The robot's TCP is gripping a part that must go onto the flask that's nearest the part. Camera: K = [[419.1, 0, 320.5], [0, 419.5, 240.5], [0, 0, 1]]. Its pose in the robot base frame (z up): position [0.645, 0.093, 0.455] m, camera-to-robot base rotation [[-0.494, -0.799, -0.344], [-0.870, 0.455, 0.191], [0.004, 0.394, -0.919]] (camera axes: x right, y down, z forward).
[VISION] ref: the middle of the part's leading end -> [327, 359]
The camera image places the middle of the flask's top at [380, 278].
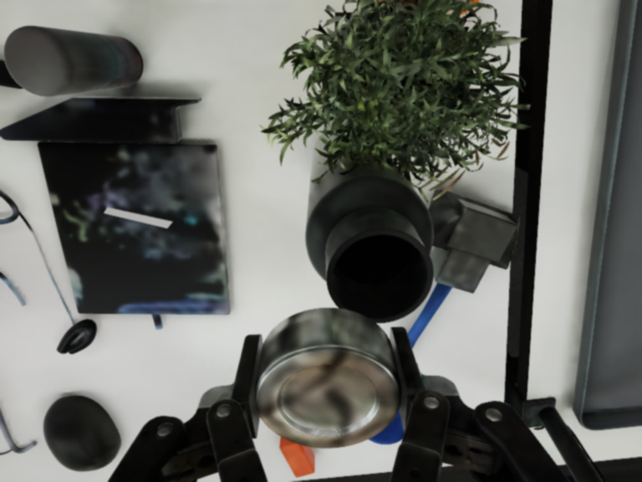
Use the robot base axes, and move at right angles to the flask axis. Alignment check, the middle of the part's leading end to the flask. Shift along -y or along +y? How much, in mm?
-y, 35 mm
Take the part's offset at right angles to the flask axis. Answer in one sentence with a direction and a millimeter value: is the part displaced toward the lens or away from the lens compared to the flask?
It is displaced 23 mm away from the lens.
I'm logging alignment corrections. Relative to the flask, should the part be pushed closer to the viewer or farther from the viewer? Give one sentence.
It should be pushed closer to the viewer.
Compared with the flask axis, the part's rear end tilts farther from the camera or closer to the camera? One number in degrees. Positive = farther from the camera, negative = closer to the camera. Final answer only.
+6
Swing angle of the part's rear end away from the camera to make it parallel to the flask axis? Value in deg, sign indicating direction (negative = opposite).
-6
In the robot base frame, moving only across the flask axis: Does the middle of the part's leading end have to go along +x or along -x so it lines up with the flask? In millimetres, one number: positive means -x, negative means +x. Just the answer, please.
-11
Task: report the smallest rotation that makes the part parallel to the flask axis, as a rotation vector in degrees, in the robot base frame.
[2, 5, 0]
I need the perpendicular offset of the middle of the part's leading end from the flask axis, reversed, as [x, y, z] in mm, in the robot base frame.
[11.1, -34.6, 0.0]
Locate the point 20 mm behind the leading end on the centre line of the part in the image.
[328, 397]
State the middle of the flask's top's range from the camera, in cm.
19.5 cm
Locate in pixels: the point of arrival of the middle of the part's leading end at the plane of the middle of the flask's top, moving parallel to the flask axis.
[326, 327]
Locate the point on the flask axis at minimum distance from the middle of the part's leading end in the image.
[387, 306]
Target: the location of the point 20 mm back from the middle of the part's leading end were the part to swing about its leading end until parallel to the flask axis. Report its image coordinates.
[327, 393]
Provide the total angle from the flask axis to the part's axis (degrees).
6 degrees
